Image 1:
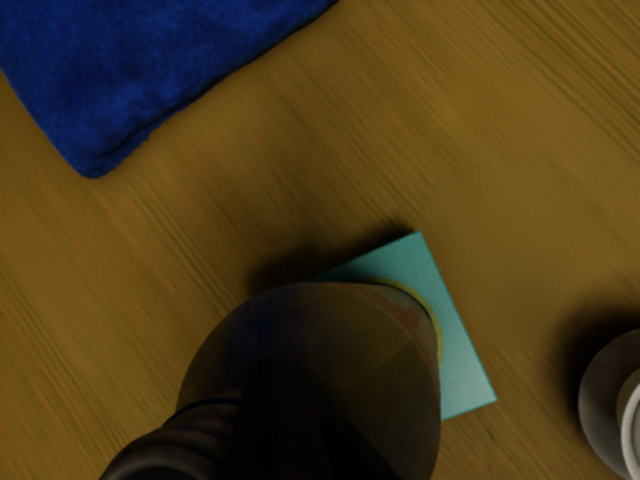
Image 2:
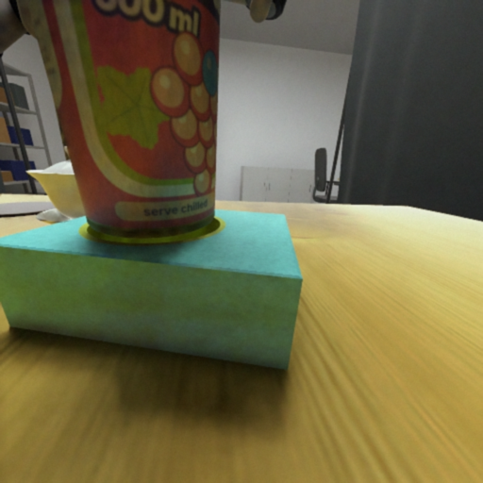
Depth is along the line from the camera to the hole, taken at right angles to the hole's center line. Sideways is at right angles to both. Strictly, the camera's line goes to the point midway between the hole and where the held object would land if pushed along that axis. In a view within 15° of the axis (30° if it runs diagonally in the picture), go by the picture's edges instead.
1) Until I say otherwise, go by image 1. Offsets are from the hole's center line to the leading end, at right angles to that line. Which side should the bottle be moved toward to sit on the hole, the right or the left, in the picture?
left

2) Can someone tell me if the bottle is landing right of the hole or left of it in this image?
It's landing right of it.

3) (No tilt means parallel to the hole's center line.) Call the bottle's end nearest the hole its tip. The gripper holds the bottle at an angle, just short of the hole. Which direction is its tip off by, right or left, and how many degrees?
Right, 5 degrees

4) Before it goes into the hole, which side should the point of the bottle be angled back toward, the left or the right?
It should be angled back toward the left.

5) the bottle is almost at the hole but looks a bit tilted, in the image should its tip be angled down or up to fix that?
its tip should be angled up.

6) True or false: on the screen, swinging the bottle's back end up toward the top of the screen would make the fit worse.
True

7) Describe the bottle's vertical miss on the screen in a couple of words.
Too far up
